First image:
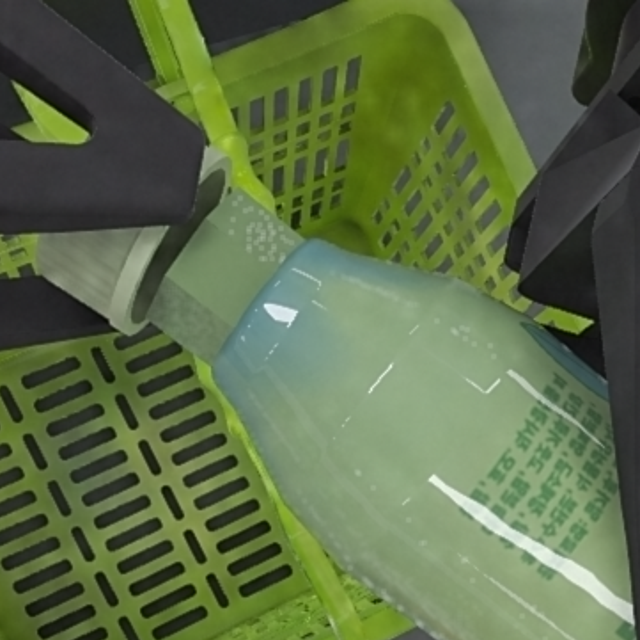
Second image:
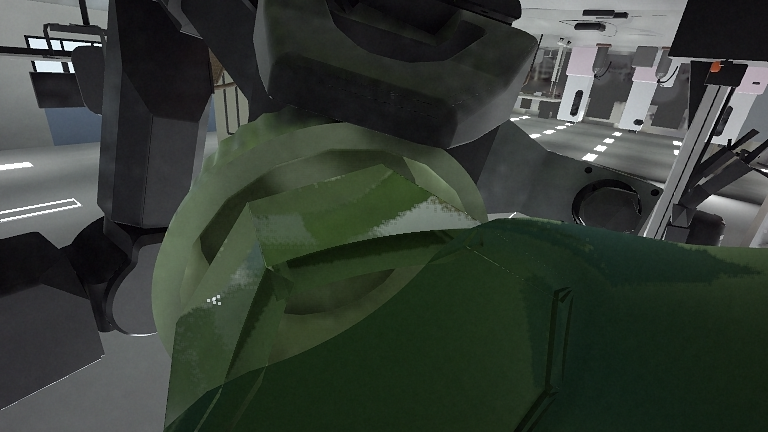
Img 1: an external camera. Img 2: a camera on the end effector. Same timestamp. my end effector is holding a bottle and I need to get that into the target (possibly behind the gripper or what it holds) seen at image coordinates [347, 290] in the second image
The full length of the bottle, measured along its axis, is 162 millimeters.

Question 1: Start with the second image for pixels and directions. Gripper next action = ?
Tilt the bottle's tail end 5° left, pivoting on its leading end. Then slide it straight in.
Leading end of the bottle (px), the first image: (194, 254)
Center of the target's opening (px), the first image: (177, 247)
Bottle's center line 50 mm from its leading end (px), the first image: (442, 451)
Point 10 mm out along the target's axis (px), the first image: (233, 284)
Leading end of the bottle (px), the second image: (349, 309)
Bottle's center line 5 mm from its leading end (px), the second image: (370, 346)
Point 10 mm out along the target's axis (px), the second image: (382, 369)
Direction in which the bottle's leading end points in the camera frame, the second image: [-0.42, -0.36, 0.83]
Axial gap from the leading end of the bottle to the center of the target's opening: 3 mm
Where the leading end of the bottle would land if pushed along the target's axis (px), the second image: (341, 291)
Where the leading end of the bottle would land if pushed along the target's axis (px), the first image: (179, 244)
